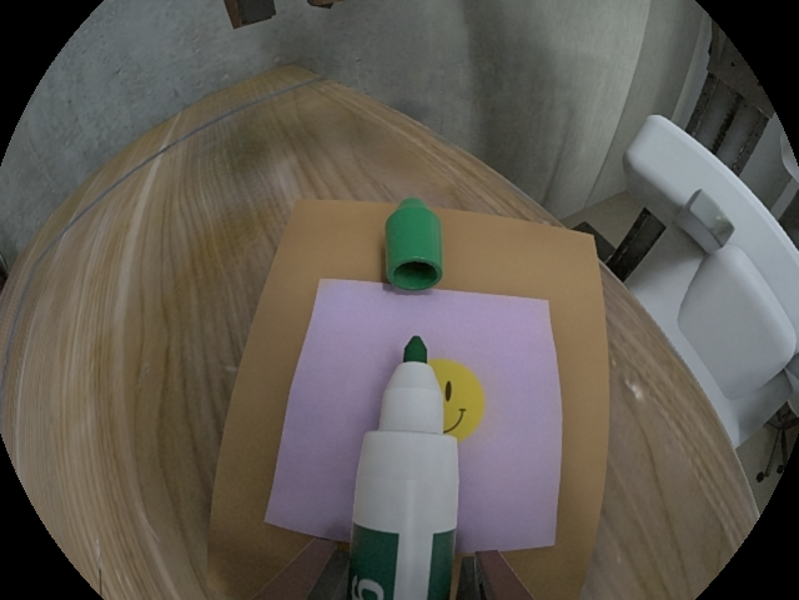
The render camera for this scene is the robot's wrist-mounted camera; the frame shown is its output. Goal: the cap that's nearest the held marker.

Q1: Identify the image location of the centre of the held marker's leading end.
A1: (416,336)
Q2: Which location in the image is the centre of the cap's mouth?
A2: (414,276)
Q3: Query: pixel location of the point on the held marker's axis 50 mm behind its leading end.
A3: (399,583)
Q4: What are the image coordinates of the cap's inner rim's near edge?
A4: (414,262)
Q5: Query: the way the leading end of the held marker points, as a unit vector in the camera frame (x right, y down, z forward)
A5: [0.07, -0.83, 0.56]
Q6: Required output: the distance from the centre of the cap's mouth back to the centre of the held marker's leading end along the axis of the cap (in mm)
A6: 22.5 mm
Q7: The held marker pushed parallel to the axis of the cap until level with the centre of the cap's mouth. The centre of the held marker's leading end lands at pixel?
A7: (413,255)
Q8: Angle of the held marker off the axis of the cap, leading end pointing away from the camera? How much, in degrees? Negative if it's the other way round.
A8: 3
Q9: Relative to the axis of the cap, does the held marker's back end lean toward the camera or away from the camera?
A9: Toward
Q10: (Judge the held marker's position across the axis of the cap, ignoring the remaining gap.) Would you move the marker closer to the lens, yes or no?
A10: No
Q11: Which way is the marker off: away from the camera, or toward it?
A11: toward
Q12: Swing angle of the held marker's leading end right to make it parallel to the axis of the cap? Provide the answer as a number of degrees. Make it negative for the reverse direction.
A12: -4
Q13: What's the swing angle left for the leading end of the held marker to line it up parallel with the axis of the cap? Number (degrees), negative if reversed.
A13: 4
